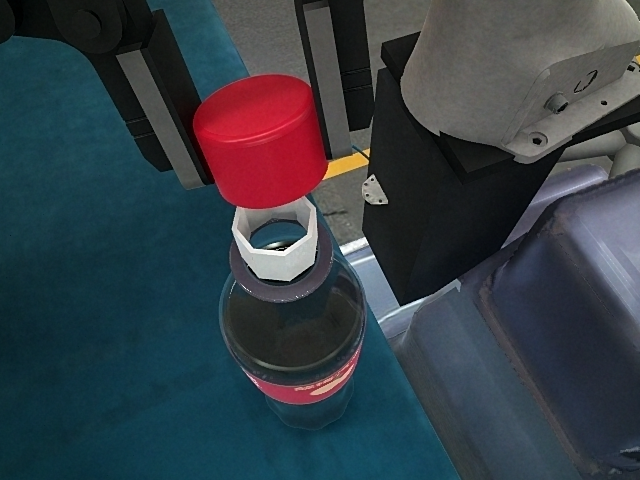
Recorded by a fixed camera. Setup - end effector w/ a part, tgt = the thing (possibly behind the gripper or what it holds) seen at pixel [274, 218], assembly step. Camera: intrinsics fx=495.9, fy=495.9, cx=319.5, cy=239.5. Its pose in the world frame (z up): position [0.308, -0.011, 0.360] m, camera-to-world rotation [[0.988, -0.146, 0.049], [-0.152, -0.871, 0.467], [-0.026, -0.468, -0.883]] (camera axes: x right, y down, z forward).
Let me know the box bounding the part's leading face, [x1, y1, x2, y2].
[218, 136, 328, 208]
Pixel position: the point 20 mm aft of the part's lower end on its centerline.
(251, 104)
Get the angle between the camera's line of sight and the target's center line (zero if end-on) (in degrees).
31.1 degrees
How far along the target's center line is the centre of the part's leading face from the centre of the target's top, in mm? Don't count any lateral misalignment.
16 mm
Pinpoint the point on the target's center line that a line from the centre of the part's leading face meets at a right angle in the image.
(267, 188)
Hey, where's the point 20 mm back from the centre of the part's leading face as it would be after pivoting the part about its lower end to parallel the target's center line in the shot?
(263, 118)
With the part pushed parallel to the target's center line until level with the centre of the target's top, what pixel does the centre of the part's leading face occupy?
(278, 201)
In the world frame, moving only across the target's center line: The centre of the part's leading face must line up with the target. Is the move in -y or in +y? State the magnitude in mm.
-y, 5 mm
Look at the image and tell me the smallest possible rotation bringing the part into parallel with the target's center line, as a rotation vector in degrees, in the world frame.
[17, 7, 0]
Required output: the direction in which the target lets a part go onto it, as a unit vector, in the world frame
[0.00, 0.00, -1.00]
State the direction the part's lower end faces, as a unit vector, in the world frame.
[0.11, -0.30, -0.95]
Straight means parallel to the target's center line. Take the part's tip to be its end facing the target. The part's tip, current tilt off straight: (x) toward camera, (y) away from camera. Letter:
x
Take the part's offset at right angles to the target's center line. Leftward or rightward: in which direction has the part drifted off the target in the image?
Rightward
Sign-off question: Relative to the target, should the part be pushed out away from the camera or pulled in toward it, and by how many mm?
In toward the camera, 5 mm
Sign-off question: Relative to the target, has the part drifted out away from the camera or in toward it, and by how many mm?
Out away from the camera, 5 mm
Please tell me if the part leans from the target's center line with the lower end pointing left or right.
right
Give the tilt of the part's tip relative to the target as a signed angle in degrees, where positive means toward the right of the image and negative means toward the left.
+5.6°
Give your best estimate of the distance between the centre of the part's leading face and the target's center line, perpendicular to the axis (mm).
6 mm
